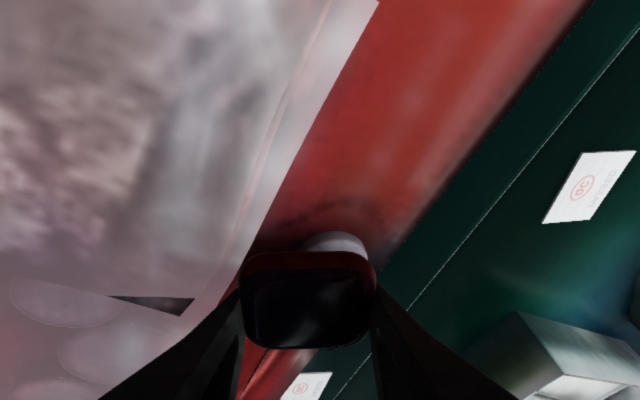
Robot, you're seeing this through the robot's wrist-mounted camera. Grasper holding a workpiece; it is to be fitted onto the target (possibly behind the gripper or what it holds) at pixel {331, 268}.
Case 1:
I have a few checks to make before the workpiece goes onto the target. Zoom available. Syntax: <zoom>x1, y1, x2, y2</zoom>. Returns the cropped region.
<zoom>180, 140, 430, 390</zoom>
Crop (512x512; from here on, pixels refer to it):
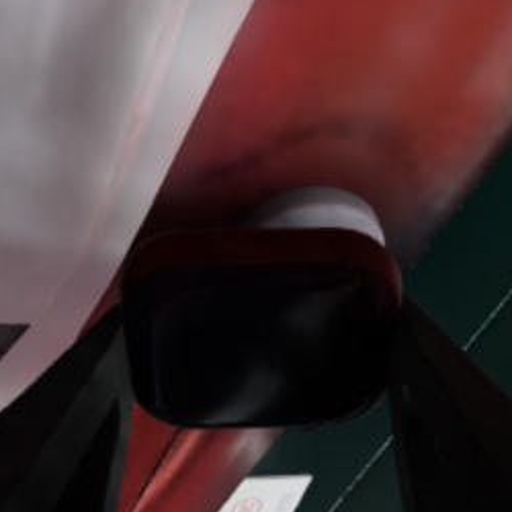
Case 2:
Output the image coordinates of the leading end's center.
(261, 304)
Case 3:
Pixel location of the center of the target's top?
(310, 263)
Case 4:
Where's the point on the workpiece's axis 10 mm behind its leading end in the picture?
(261, 351)
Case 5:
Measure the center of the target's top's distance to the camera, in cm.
13.3 cm
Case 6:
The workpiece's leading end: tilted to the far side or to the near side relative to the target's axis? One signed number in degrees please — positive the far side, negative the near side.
6
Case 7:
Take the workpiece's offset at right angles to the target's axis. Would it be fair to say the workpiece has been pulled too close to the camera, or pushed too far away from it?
pulled
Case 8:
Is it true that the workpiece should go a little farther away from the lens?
Yes
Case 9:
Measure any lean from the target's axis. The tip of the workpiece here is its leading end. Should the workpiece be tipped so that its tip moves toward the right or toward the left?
Its tip should move toward the left.
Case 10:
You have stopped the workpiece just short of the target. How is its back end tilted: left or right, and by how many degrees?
Left, 7°
